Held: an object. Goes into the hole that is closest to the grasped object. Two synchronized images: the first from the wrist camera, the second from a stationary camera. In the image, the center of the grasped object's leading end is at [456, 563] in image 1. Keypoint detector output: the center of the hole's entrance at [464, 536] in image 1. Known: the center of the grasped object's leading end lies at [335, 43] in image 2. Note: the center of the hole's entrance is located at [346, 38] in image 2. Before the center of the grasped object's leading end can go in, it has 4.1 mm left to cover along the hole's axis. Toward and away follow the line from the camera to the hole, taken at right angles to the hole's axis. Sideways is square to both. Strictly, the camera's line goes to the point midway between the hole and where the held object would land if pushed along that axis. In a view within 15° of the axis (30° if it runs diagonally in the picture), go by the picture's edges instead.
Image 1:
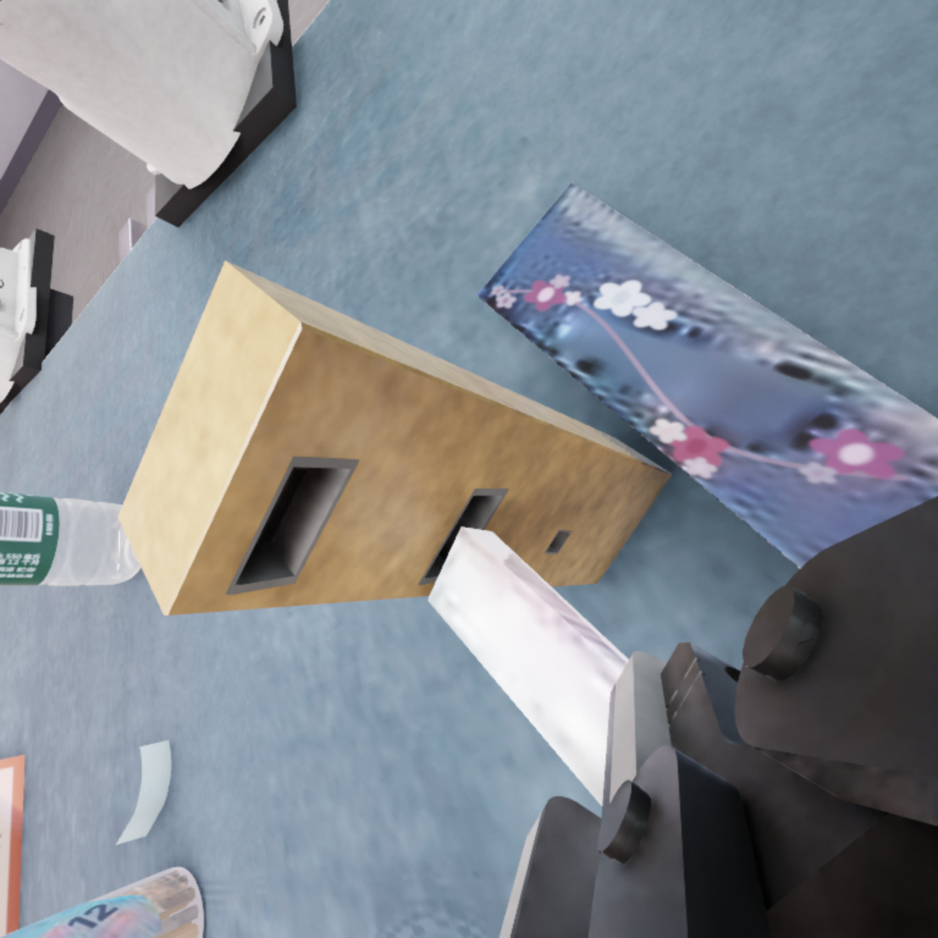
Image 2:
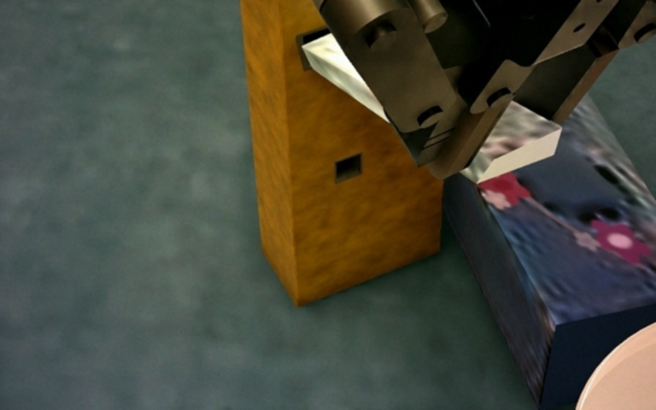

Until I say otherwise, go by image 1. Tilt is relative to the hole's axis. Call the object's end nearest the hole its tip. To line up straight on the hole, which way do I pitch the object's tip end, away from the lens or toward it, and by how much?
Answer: Toward the lens, 15.9°
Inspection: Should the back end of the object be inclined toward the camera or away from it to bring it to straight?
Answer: The back end should be inclined 15.9° away from the camera.
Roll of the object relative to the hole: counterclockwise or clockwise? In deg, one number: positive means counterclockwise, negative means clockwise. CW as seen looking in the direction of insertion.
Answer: 1.4
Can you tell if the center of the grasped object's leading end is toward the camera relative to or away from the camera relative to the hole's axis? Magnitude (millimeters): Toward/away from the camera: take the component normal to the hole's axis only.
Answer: 0.8 mm toward
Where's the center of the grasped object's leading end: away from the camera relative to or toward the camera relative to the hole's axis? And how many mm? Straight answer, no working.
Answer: 0.8 mm toward
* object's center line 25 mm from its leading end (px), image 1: [517, 628]
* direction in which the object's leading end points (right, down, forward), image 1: [-0.50, -0.39, 0.77]
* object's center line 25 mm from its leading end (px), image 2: [387, 75]
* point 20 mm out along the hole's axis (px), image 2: [381, 82]
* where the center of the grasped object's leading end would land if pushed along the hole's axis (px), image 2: [328, 34]
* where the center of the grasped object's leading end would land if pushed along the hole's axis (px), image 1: [445, 553]
